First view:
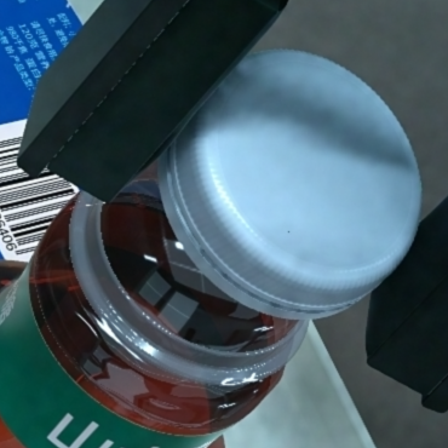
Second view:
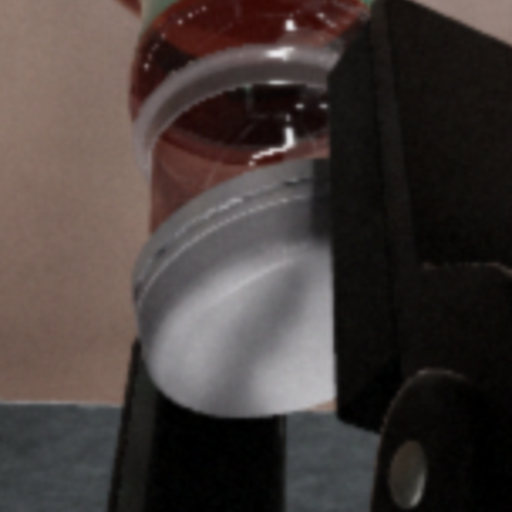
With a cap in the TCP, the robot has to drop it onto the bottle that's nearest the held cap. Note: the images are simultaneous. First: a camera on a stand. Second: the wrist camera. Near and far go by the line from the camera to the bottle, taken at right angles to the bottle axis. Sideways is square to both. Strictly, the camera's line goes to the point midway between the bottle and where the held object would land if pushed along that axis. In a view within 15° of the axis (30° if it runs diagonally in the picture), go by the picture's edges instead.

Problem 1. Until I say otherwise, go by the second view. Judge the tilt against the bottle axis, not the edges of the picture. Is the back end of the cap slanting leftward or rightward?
It slants rightward.
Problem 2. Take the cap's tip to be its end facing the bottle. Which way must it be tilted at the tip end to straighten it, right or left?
right
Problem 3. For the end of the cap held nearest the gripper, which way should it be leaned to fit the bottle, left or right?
left
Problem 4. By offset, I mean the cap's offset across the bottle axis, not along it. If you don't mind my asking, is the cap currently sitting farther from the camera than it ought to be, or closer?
closer
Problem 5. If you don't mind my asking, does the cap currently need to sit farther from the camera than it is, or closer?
farther
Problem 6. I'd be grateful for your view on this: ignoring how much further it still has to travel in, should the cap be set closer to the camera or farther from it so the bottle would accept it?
farther
